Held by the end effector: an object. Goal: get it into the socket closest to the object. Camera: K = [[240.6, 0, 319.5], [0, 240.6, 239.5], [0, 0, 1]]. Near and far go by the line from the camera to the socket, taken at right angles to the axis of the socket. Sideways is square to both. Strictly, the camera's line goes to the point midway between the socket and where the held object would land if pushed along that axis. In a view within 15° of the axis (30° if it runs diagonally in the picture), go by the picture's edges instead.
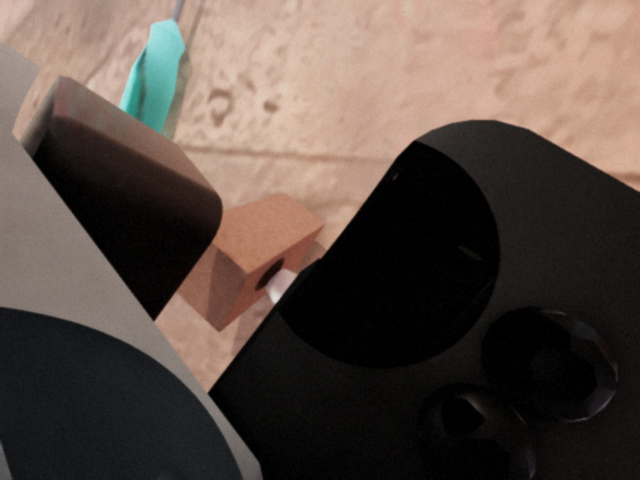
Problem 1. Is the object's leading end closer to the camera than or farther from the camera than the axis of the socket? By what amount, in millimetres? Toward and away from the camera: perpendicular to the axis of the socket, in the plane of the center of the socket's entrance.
Unclear from this view: probably between 5 mm closer and 5 mm farther. A closer look or another angle would help.

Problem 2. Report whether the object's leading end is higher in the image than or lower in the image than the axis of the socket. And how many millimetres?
0 mm

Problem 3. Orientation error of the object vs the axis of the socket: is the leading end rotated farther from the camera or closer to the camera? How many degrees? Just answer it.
7° farther

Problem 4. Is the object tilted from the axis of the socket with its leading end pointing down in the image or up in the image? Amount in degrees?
2° up

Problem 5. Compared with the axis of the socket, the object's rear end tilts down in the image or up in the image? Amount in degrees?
2° down

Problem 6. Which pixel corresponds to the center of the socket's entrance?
[270, 274]

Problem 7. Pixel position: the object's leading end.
[276, 279]

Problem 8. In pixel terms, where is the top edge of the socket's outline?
[284, 258]

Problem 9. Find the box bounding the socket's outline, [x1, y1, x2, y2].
[254, 257, 284, 291]

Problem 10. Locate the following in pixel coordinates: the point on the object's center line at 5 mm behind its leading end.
[283, 286]

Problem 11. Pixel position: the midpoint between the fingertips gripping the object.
[368, 357]

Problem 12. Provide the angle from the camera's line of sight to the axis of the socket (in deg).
77

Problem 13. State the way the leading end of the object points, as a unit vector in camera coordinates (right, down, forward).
[-0.75, -0.60, 0.28]

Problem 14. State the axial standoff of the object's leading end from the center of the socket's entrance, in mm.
4

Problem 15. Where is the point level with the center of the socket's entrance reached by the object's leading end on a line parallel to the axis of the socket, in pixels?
[270, 274]

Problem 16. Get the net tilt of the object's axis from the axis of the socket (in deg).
7
